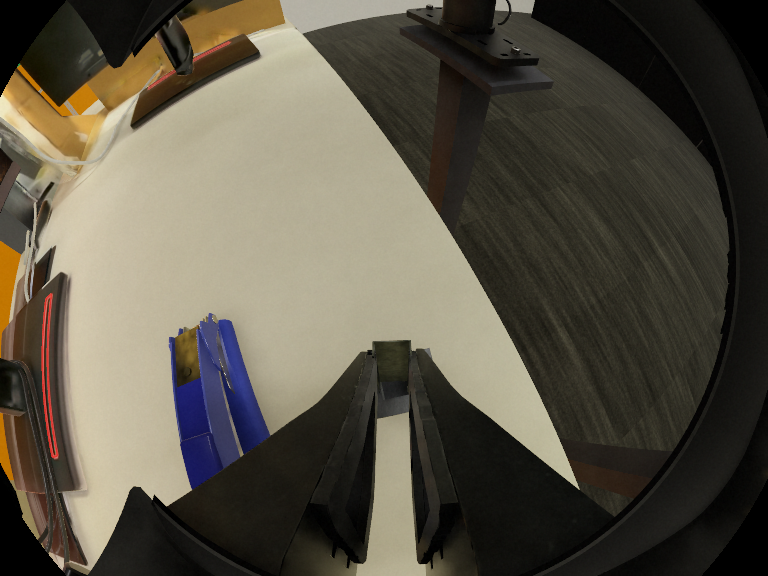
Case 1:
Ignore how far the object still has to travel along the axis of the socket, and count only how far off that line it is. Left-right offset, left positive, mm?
2.2 mm

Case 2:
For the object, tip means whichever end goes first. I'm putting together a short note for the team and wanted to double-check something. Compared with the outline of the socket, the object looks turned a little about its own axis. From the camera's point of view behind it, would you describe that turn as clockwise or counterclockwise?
Clockwise

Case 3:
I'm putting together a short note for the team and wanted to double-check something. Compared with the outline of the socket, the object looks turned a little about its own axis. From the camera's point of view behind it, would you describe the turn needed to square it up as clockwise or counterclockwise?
Counterclockwise

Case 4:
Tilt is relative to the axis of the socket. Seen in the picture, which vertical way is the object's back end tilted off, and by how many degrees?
Up, 18°

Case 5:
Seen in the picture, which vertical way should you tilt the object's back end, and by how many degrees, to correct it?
Down, 18°

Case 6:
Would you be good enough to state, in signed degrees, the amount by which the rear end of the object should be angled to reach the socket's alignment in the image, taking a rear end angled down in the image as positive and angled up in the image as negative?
+18°
